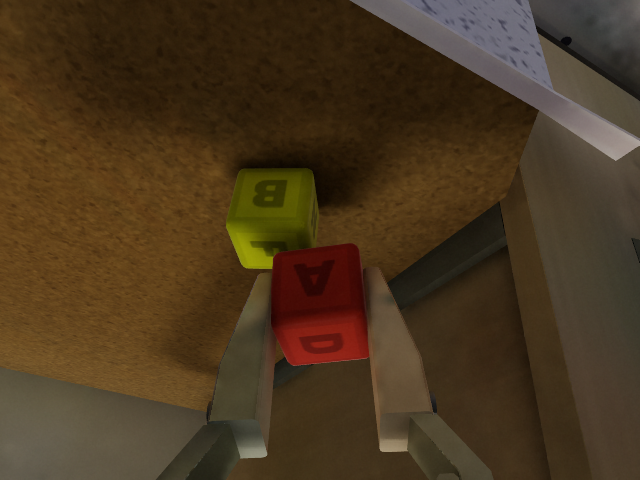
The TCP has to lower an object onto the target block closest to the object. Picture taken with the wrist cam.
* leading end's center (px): (321, 270)
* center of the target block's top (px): (270, 250)
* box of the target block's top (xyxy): [225, 227, 311, 271]
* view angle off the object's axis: 52°
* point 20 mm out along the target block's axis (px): (264, 291)
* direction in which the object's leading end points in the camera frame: [-0.02, -0.75, 0.66]
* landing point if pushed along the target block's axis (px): (323, 253)
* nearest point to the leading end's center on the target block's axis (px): (268, 267)
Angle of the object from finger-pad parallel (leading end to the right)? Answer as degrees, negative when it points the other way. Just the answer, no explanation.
0
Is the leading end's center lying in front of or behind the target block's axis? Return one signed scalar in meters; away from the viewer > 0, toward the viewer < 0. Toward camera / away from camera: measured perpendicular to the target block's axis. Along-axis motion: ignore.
-0.003
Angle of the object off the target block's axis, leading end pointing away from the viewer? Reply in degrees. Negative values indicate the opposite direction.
6
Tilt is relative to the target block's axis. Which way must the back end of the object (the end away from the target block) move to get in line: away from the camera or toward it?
Away from the camera
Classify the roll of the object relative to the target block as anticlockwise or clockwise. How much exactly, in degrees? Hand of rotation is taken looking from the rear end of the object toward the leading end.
5° anticlockwise
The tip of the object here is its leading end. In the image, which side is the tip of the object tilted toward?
Left
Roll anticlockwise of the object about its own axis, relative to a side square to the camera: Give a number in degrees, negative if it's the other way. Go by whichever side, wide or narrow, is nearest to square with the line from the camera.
9
